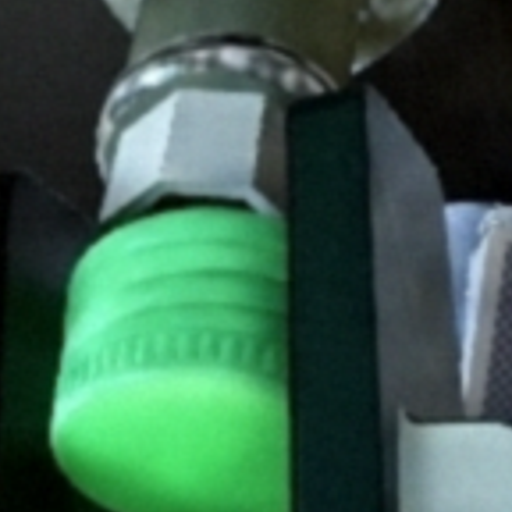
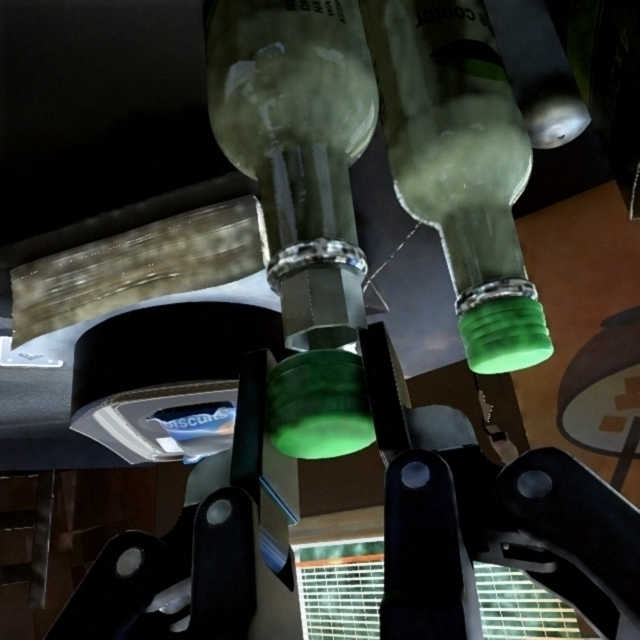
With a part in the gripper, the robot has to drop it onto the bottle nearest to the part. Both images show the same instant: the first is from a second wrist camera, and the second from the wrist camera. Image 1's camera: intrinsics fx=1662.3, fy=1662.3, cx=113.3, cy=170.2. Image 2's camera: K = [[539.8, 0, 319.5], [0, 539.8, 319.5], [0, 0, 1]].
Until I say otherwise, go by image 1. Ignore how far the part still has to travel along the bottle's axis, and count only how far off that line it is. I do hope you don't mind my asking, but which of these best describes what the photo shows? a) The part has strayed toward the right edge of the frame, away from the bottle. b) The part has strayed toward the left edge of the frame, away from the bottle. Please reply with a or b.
a
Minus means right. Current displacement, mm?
-2.0 mm
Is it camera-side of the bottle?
Yes.
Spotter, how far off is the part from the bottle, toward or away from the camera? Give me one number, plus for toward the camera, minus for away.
+3.9 mm
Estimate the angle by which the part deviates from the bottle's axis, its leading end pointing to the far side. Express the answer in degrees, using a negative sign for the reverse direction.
-12
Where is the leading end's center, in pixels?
[223, 292]
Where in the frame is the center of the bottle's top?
[203, 267]
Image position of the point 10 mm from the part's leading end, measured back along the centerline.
[214, 391]
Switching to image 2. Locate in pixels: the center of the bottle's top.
[326, 338]
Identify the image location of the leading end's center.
[318, 372]
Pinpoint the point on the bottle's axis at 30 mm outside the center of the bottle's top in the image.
[344, 467]
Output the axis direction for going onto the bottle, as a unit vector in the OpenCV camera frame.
[-0.13, -0.93, 0.35]
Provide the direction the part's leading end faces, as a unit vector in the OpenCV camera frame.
[-0.12, -0.83, 0.54]
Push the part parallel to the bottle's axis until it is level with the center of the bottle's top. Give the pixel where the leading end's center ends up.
[314, 344]
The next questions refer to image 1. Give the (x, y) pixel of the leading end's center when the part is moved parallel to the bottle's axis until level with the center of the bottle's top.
[231, 239]
